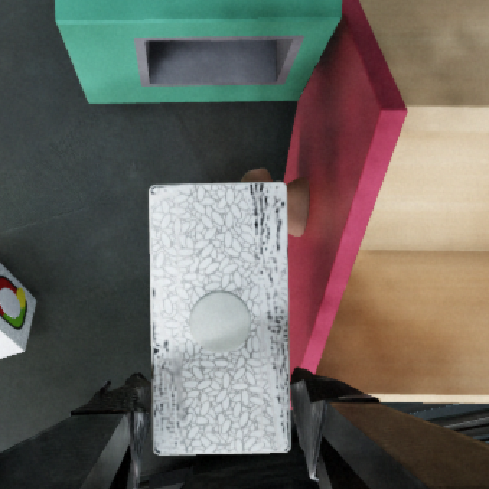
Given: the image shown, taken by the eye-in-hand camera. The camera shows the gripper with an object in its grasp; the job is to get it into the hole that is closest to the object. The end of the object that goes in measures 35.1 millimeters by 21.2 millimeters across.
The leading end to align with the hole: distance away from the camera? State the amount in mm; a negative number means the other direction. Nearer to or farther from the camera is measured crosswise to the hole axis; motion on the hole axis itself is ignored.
-2
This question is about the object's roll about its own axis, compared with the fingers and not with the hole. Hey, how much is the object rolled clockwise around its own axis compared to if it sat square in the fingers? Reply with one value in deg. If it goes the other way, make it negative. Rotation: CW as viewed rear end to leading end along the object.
0
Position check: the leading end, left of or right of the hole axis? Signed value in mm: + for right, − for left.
0
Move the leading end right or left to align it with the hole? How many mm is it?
0 mm
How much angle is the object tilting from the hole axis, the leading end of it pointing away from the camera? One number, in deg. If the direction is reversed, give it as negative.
0
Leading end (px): [215, 192]
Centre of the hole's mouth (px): [215, 63]
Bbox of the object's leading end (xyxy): [148, 180, 287, 203]
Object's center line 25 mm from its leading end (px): [217, 286]
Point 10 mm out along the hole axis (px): [216, 103]
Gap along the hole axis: 32 mm
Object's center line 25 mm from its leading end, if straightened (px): [217, 286]
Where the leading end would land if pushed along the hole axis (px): [214, 67]
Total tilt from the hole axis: 0 degrees
